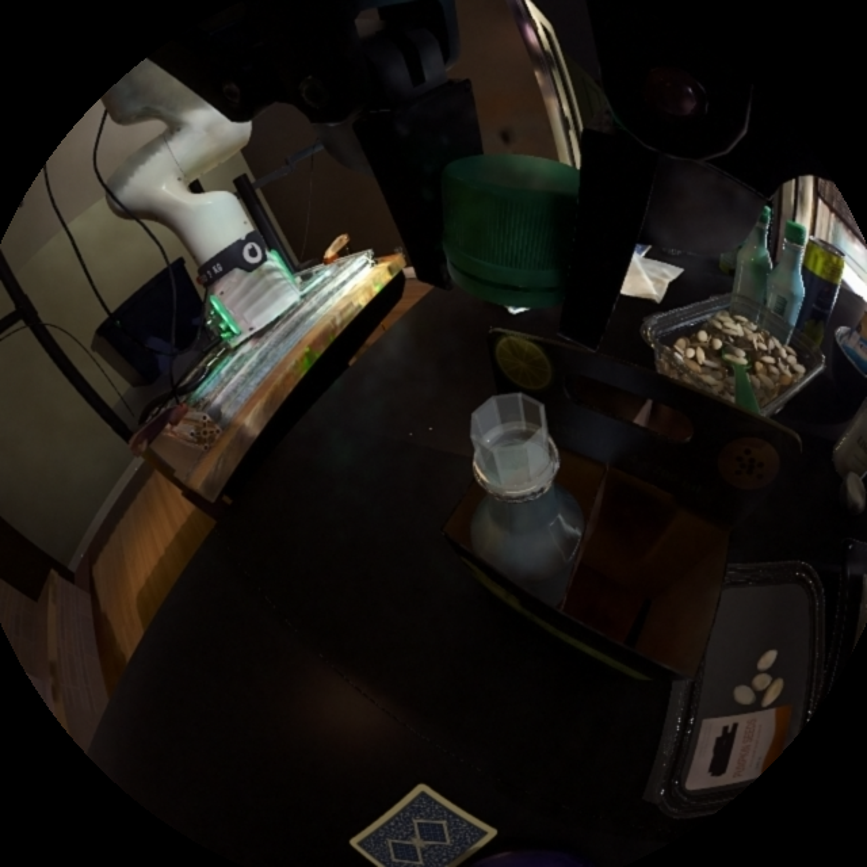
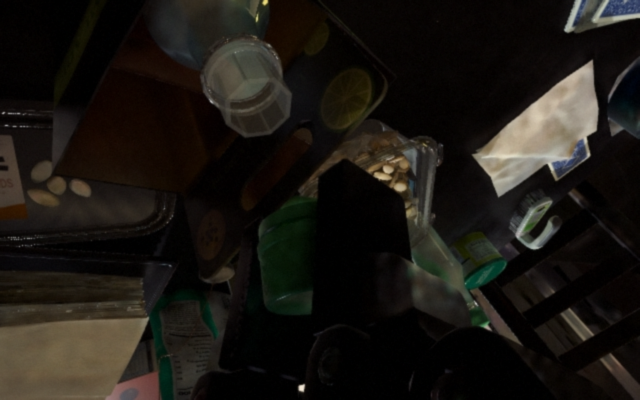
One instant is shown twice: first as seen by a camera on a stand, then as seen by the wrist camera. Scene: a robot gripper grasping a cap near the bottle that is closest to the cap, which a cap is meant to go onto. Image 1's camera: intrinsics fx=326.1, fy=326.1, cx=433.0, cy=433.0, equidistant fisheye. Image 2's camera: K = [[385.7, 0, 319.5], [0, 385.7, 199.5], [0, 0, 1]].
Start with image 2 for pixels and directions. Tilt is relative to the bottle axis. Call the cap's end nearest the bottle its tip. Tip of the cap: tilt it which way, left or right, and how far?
16° to the left
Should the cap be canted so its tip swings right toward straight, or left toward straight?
Left
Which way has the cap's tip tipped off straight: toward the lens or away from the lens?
Toward the lens, by 8°.
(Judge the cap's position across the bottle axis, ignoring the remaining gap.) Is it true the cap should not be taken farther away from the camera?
Yes
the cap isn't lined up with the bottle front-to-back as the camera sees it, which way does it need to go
forward, toward the camera
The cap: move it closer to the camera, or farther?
Closer
